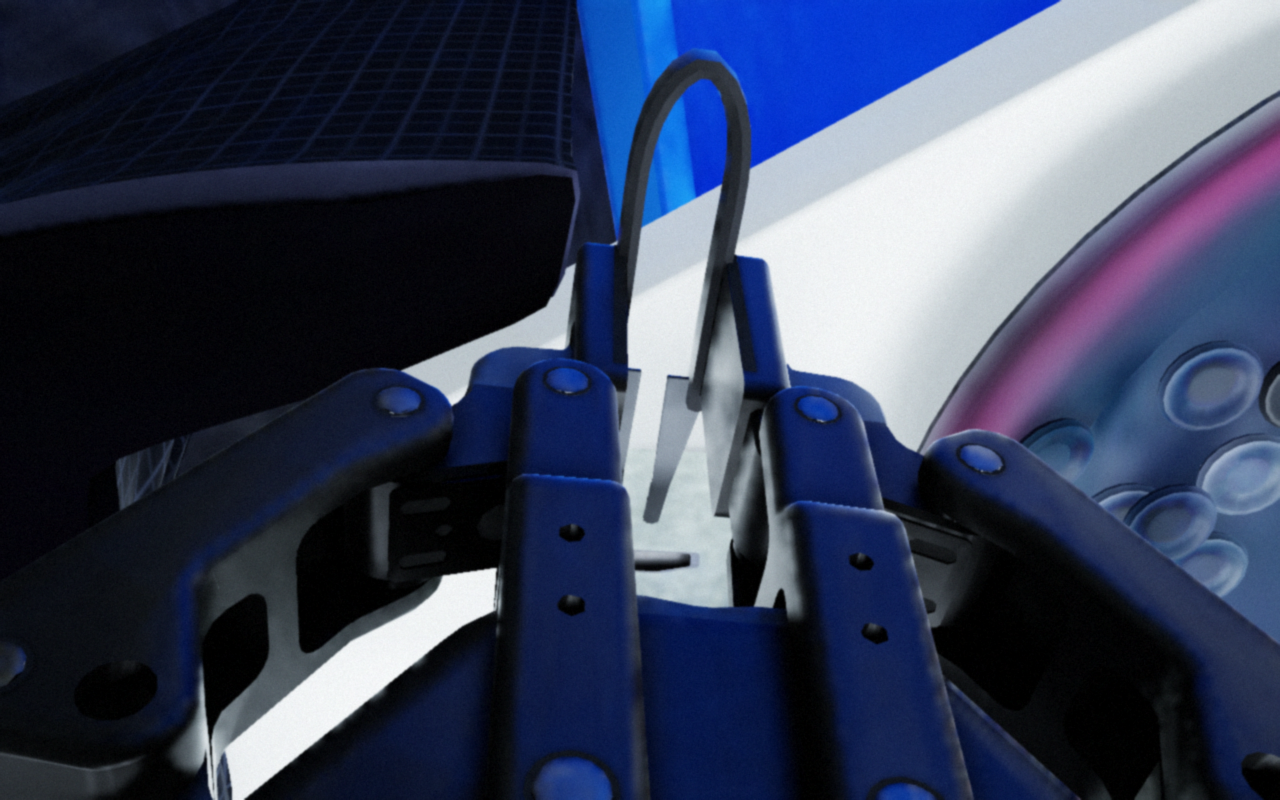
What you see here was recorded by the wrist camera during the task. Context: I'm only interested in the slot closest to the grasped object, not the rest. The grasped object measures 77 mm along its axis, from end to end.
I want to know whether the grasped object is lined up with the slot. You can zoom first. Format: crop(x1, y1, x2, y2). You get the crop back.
crop(400, 240, 850, 690)
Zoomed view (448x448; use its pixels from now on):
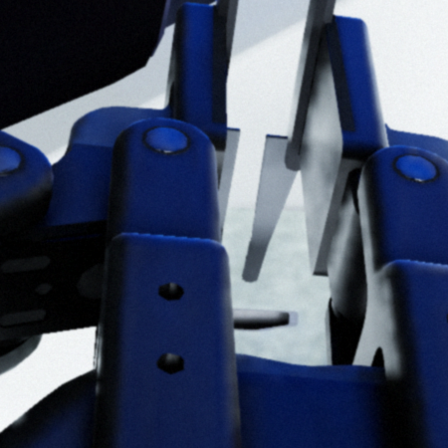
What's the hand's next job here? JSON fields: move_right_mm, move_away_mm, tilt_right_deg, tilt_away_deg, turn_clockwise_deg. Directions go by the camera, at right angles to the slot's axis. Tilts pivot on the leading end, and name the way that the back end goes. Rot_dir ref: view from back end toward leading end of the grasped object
{"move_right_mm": 1.9, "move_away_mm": 1.4, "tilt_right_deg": -7, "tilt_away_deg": -3, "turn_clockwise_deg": 0}
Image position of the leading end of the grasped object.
[229, 277]
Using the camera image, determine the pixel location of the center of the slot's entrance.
[240, 319]
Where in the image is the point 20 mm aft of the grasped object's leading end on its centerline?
[246, 175]
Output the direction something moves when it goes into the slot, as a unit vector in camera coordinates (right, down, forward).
[-0.01, 0.85, 0.53]
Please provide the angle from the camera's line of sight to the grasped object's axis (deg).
55
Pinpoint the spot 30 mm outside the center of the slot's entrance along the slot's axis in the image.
[242, 175]
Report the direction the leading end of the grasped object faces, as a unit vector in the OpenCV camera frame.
[-0.14, 0.87, 0.48]
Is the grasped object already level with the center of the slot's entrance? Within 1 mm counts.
no
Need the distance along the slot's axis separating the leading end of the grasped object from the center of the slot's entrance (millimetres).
10.3
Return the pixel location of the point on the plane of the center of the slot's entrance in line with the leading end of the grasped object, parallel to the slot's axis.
[229, 324]
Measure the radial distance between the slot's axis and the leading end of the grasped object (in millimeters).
2.3
